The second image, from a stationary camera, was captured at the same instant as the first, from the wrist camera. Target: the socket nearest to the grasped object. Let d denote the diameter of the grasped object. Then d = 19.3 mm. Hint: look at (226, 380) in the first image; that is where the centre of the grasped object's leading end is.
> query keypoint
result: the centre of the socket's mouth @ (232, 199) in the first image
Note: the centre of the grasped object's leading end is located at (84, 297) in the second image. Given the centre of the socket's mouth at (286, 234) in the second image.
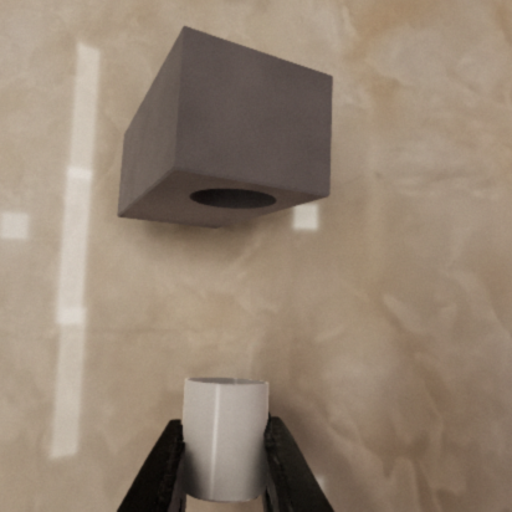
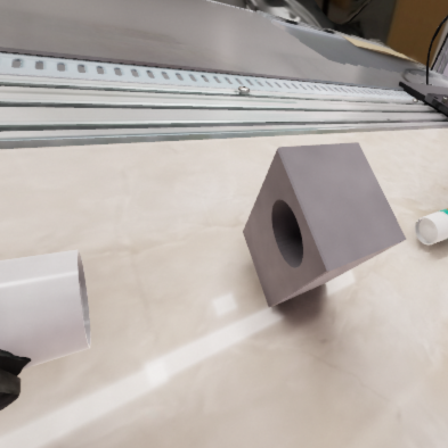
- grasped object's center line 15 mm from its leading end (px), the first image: (223, 452)
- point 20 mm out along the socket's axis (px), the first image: (228, 283)
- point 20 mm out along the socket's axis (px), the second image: (210, 255)
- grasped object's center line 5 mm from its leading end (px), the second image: (45, 306)
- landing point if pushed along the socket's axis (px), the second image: (286, 239)
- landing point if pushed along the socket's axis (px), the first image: (235, 201)
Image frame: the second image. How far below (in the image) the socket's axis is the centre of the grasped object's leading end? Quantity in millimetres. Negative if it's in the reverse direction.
1.5
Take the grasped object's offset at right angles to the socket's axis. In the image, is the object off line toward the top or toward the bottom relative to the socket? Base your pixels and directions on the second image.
Toward the bottom
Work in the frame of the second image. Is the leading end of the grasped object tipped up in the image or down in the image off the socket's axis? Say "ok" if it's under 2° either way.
down
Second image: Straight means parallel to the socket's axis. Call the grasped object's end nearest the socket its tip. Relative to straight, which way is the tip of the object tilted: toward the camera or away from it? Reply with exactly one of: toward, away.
away
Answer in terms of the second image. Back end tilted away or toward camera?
toward
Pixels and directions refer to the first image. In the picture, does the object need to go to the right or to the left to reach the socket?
It needs to go to the left.
